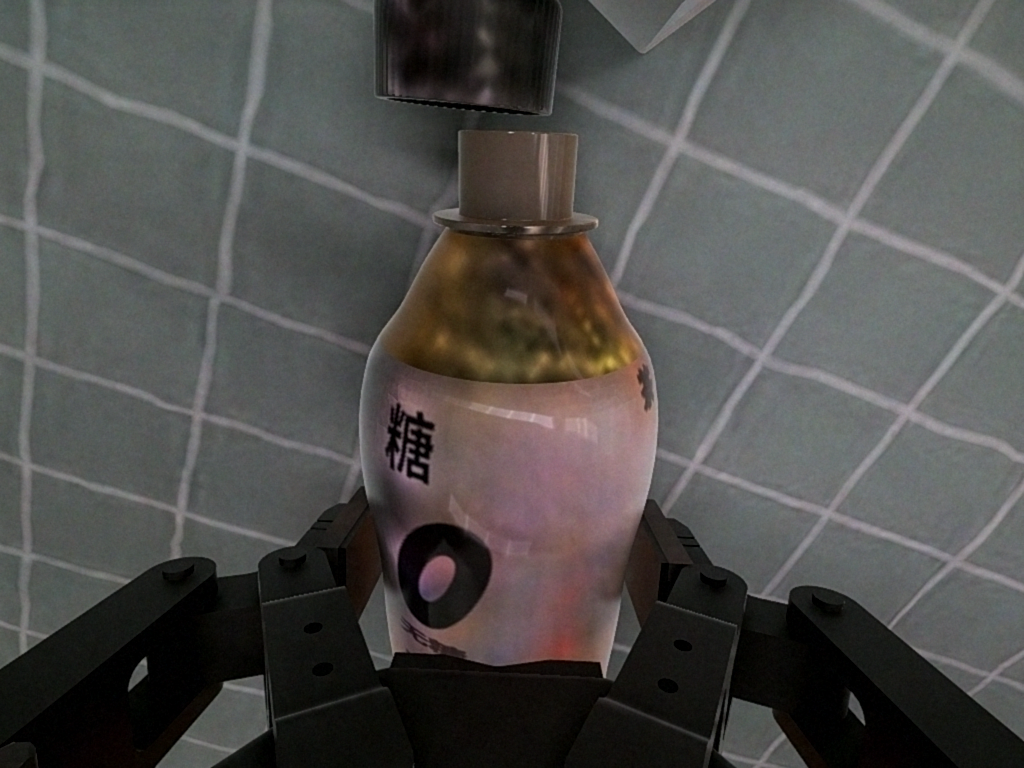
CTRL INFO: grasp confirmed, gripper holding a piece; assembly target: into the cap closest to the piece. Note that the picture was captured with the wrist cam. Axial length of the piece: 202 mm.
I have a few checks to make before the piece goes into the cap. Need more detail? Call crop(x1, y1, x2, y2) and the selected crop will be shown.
crop(310, 0, 780, 470)
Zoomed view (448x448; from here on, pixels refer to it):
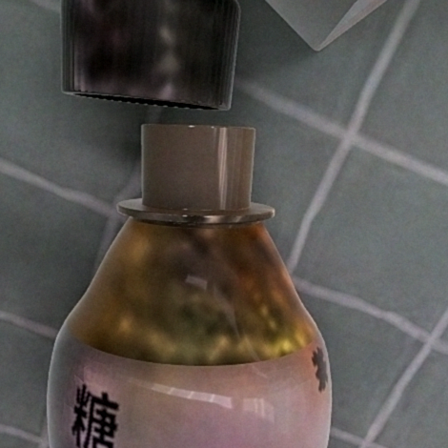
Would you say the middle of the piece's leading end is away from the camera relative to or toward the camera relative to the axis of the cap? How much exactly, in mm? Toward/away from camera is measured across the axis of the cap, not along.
Can't tell exactly from this view: somewhere between 12.0 mm toward and 2.0 mm away. I'd look again from closer, or from another side.
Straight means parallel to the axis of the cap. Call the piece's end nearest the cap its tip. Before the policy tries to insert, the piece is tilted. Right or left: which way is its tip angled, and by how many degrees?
Left, 3 degrees
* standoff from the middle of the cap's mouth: 3.4 mm
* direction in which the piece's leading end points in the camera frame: [0.03, -0.92, -0.39]
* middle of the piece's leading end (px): (198, 126)
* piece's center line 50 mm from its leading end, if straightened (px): (179, 361)
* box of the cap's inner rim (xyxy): [72, 93, 218, 108]
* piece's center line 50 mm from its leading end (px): (191, 364)
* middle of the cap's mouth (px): (147, 101)
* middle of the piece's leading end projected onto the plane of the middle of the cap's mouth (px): (200, 106)
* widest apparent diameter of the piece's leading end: 114 px
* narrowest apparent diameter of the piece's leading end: 3 px
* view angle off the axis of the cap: 88 deg
